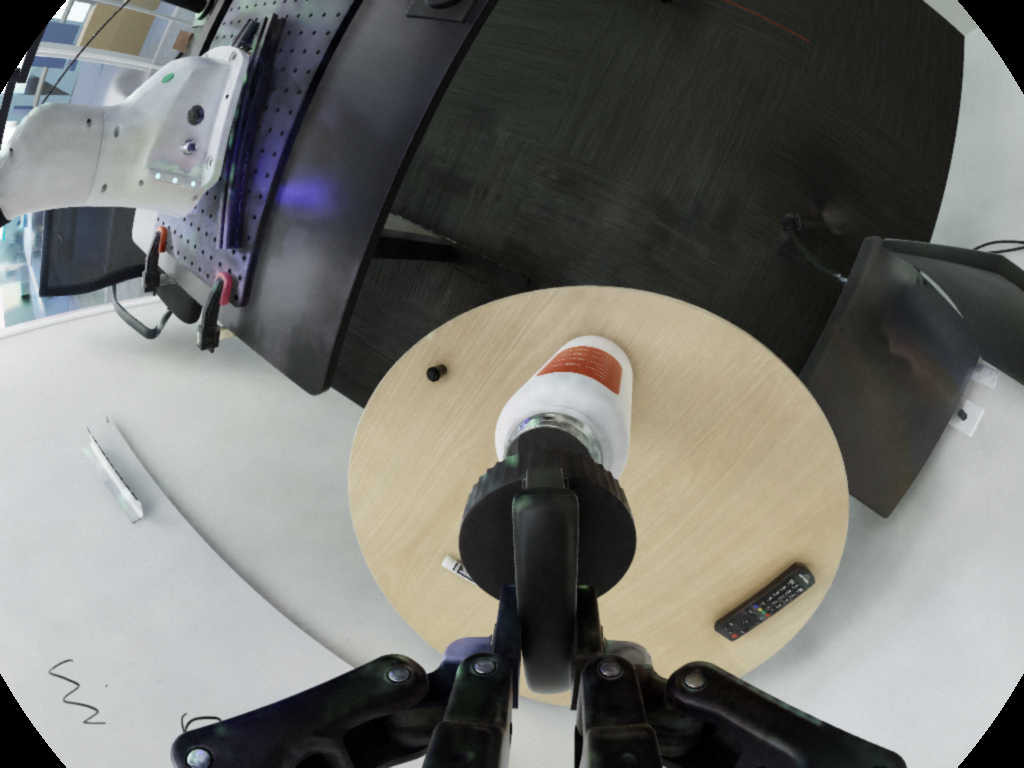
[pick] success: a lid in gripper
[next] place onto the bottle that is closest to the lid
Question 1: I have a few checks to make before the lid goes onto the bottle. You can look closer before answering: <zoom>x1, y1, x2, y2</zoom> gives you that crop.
<zoom>380, 280, 840, 740</zoom>
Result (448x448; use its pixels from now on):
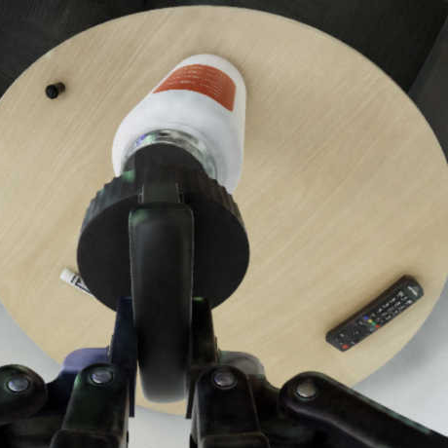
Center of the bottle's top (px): [164, 185]
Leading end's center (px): [162, 234]
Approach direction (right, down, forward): [0.29, -0.26, 0.92]
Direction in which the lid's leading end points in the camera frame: [0.07, -0.27, 0.96]
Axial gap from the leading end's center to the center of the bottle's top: 68 mm
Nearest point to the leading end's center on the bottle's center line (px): [131, 250]
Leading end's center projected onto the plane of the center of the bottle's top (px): [187, 169]
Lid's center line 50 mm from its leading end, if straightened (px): [127, 315]
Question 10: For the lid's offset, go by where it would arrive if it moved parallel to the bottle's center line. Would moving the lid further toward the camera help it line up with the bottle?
No
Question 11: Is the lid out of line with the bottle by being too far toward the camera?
Yes
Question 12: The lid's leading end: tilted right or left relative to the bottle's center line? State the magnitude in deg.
Left, 13 deg
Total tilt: 13 deg
